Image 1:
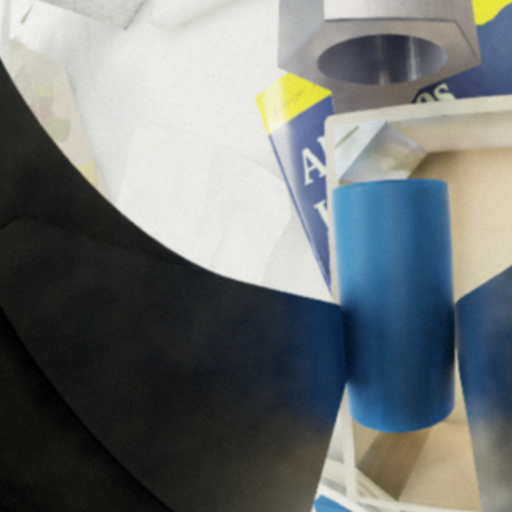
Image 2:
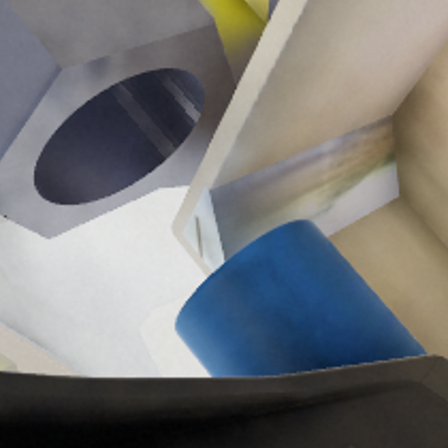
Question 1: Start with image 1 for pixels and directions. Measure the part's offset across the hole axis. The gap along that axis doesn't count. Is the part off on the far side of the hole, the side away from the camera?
Yes
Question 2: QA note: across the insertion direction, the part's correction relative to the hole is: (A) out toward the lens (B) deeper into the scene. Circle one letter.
A
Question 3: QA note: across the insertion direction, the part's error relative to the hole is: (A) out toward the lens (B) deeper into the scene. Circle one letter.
B
